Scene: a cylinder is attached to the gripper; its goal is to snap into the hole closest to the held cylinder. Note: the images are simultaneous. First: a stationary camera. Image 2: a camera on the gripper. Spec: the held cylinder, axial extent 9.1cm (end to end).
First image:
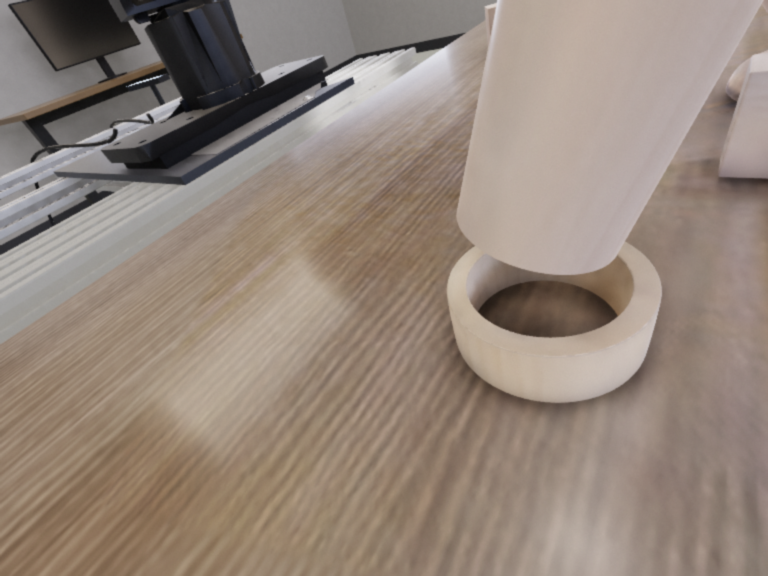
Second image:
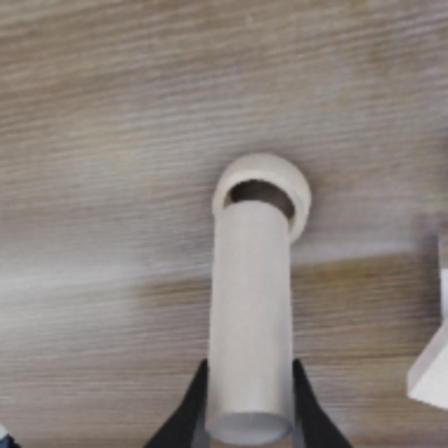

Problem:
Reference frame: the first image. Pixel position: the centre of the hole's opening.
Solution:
[543, 278]

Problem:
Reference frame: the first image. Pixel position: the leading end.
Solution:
[534, 224]

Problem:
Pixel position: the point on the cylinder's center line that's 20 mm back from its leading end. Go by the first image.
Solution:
[573, 117]

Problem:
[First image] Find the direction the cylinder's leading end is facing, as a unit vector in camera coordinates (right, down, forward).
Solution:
[-0.04, 0.73, 0.68]

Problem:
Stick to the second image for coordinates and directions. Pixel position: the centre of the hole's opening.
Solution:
[258, 213]

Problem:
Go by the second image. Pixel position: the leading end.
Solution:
[251, 226]

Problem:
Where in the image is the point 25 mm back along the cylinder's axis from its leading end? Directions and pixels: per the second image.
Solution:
[251, 274]

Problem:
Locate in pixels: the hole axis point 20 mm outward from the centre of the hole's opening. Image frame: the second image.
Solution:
[249, 239]

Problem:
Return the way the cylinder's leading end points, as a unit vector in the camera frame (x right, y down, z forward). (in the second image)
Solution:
[-0.03, -0.85, 0.52]

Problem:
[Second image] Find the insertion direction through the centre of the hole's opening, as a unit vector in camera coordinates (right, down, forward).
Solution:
[0.15, -0.70, 0.70]

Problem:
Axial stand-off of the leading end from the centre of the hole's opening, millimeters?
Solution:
13.4 mm

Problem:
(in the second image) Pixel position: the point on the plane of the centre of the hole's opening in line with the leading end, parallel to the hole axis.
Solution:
[258, 209]

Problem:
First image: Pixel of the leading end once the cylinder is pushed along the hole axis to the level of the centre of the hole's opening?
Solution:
[535, 276]

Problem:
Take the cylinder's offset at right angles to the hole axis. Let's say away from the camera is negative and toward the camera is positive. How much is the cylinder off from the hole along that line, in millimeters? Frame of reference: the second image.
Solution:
+1.7 mm

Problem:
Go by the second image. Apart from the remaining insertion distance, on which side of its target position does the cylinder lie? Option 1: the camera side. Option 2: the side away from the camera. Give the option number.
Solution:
1

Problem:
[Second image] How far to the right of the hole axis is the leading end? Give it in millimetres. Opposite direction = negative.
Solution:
-0.8

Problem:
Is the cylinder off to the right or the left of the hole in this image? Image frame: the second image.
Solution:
The left

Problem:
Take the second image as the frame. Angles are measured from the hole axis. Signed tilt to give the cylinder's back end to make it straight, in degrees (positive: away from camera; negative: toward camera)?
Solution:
-10°

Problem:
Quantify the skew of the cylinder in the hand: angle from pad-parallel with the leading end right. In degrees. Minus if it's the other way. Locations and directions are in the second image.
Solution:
0

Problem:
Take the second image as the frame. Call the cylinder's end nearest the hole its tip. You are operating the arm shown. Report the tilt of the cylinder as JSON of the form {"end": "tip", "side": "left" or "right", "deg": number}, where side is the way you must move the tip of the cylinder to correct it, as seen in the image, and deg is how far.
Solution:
{"end": "tip", "side": "right", "deg": 14}

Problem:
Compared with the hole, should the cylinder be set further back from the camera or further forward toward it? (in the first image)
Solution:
Further forward
